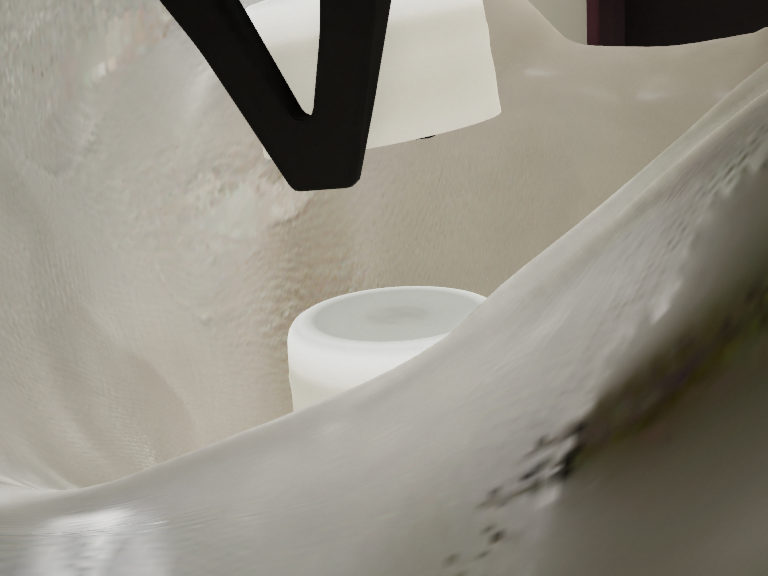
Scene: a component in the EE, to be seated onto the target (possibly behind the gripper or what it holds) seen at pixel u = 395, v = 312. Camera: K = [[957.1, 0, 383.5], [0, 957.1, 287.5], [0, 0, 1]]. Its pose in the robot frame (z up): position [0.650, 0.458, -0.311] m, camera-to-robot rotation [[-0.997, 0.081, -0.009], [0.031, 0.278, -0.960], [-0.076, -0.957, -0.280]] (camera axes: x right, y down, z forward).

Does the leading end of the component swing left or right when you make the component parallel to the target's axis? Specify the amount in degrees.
Left, 6.3°
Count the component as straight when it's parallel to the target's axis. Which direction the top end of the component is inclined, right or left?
It is inclined to the left.
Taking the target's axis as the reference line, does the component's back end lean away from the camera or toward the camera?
Away
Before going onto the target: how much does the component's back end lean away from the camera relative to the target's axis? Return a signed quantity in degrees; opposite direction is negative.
1.5
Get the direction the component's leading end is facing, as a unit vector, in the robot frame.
[-0.11, 0.03, -0.99]
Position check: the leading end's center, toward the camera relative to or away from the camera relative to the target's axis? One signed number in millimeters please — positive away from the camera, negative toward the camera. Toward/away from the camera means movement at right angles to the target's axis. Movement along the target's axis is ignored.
0
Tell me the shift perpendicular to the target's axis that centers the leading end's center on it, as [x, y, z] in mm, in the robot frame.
[0.0, 0.2, 0.0]
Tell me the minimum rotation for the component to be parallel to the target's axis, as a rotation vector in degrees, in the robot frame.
[-2, -6, 0]
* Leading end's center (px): [382, 132]
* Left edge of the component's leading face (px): [264, 155]
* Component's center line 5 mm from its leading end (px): [377, 110]
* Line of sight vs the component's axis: 84.5°
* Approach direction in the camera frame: [0.08, 0.96, 0.28]
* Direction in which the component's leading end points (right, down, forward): [0.19, 0.95, 0.25]
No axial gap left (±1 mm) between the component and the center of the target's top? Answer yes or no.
No
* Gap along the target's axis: 42 mm
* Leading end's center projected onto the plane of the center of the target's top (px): [395, 312]
